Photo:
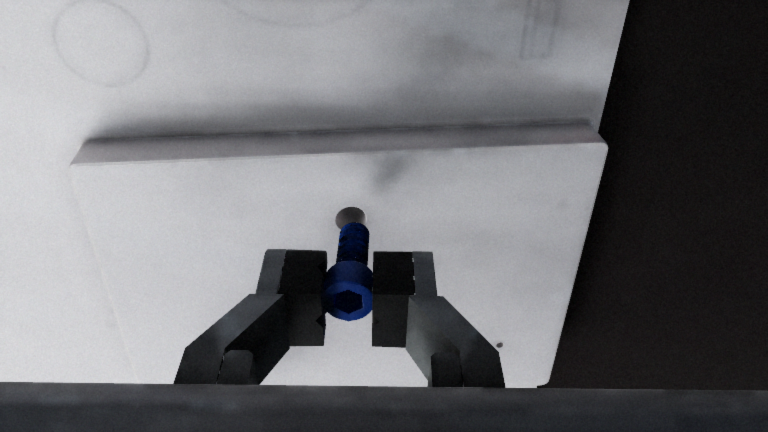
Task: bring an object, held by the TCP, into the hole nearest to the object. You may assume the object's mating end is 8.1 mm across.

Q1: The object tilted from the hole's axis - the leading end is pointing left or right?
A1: Right

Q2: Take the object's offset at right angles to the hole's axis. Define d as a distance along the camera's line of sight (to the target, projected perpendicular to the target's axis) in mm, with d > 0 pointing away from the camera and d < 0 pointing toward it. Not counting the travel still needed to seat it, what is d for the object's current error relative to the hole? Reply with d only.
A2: -3.8

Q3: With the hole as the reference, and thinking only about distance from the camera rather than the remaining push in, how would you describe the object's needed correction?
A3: Further from the camera

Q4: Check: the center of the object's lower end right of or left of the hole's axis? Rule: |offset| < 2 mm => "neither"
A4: neither

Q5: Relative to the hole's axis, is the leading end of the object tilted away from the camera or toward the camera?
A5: Away
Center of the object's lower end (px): (354, 233)
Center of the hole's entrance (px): (351, 219)
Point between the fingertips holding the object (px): (350, 266)
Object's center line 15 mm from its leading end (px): (351, 267)
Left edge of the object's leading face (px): (339, 234)
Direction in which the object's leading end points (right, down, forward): [0.01, -0.55, 0.83]
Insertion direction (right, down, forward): [-0.11, -0.57, 0.82]
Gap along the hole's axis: 12.0 mm
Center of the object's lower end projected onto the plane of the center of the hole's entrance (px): (351, 209)
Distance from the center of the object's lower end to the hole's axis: 3.9 mm
